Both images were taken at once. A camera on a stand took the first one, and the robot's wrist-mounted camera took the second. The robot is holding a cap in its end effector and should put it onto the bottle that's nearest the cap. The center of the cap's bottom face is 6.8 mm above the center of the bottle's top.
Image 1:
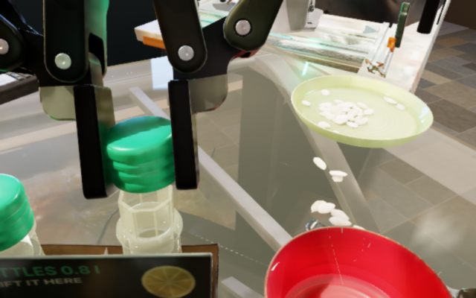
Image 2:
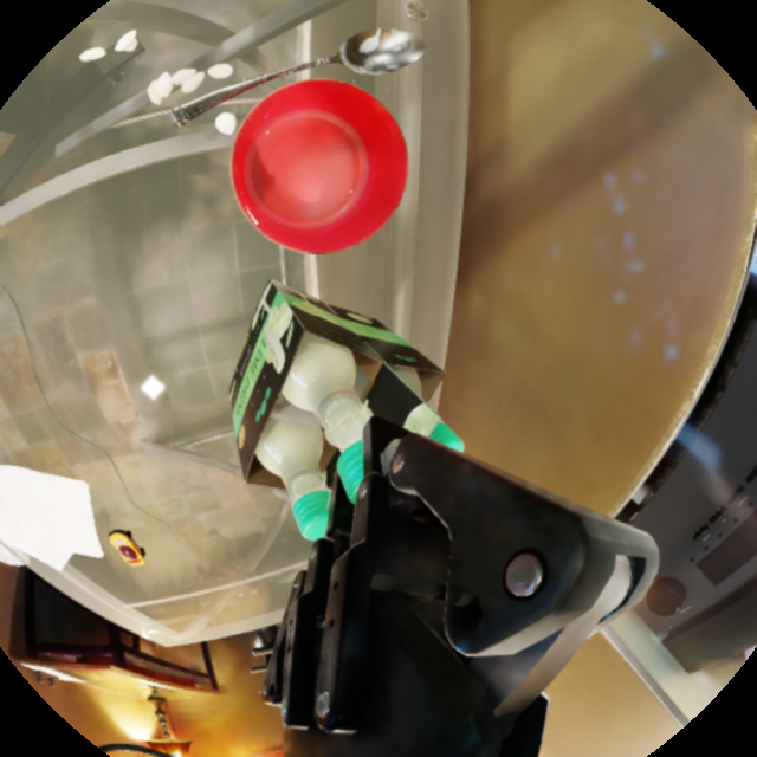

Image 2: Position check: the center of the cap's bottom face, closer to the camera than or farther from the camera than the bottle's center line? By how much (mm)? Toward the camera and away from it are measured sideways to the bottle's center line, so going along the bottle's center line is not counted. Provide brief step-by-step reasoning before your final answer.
Image 2: leading end at (365, 457), bottle at (364, 449)
Image 1: leading end at (148, 173), bottle at (145, 193)
Let g be the gap along the axis, d the offset away from image 2's camera, and s the offset to the right in image 2
s ≈ -1.5 mm
In image 2 it looks 3.1 mm out along the axis: 0.78 g + 0.62 d = 3.1
In image 1 it looks 7.3 mm out along the axis: 0.77 g - 0.39 d - 0.51 s = 7.3
Solving: g = 6.7 mm, d = -3.5 mm
=> Closer, 3.5 mm

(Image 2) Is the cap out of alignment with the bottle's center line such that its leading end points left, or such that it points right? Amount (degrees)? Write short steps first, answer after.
Leading end at (365, 457)
10 mm back along its center line: (373, 475)
If it were straight, that would be at (375, 474)
The difference has a component of 2.6 px left
At about 2.49 px/mm, that's 2.6 / 2.49 = 1.0 mm
Its rear end leans asin(1.0 / 10) = 6° that way, so its leading end points right
=> Right, 6 degrees
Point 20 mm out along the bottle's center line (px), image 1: (140, 148)
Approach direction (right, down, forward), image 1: [-0.04, 0.83, 0.56]
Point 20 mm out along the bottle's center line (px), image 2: (385, 481)
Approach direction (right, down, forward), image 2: [-0.45, -0.51, 0.73]
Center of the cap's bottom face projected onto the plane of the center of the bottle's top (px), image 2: (358, 447)
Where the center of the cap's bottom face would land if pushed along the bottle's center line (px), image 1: (150, 187)
